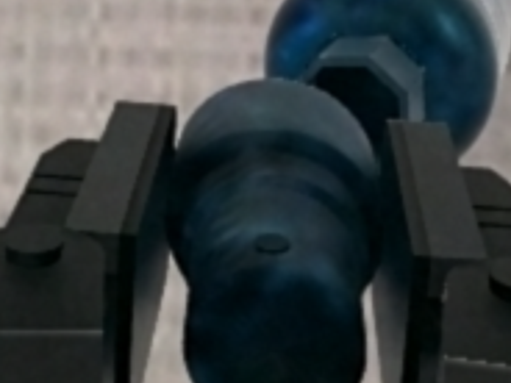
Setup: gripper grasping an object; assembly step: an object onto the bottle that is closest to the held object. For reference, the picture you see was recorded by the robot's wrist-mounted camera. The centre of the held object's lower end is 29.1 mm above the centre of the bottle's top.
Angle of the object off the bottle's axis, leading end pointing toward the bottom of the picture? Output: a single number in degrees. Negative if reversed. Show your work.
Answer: Leading end at [275, 169]
30 mm back along its center line: [267, 289]
If it were straight, that would be at [212, 249]
The difference has a component of 38.0 px toward the bottom of the picture
At about 9.53 px/mm, that's 38.0 / 9.53 = 4.0 mm
Its tail end leans asin(4.0 / 30) = 8° that way, so its leading end points toward the top of the picture
Final answer: -8
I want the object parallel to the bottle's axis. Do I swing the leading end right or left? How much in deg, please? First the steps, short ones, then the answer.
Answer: Leading end at [275, 169]
30 mm back along its center line: [267, 289]
If it were straight, that would be at [212, 249]
The difference has a component of 52.8 px right
At about 9.71 px/mm, that's 52.8 / 9.71 = 5.4 mm
Its tail end leans asin(5.4 / 30) = 10° that way, so its leading end points left
Final answer: Right, 10 degrees
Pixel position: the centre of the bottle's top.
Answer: [346, 119]
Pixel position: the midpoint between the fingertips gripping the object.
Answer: [274, 214]
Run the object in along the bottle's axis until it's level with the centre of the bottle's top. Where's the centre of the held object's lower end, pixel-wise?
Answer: [318, 115]
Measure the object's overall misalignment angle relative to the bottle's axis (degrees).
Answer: 13 degrees
